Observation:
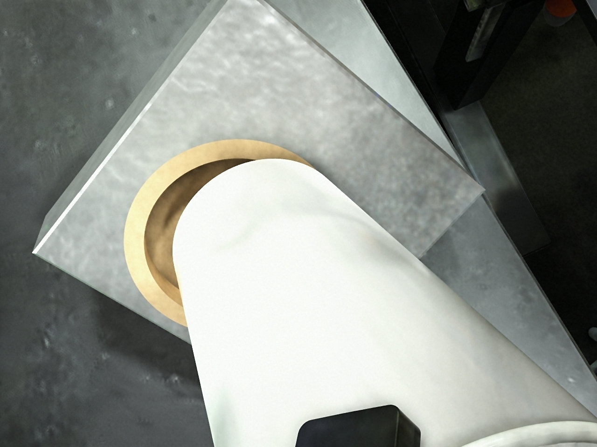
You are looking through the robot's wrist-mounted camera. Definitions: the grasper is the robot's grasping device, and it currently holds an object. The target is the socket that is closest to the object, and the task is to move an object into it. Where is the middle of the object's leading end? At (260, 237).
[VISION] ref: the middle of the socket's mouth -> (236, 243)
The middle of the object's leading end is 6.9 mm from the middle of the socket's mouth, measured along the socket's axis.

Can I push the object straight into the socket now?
Not yet. Swing the object's back end 10° left and 6° to the near side, pivoting on its leading end. Move the object 9 mm left and 4 mm to the far side. Then guide it straight in.
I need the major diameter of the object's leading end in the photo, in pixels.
177 px
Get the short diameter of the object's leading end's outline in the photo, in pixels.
144 px
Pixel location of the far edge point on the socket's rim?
(252, 316)
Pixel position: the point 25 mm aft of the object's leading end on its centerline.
(281, 274)
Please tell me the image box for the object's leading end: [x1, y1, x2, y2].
[172, 157, 341, 309]
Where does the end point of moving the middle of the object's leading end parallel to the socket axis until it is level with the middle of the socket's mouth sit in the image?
(258, 229)
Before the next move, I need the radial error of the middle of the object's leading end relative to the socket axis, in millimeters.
10 mm
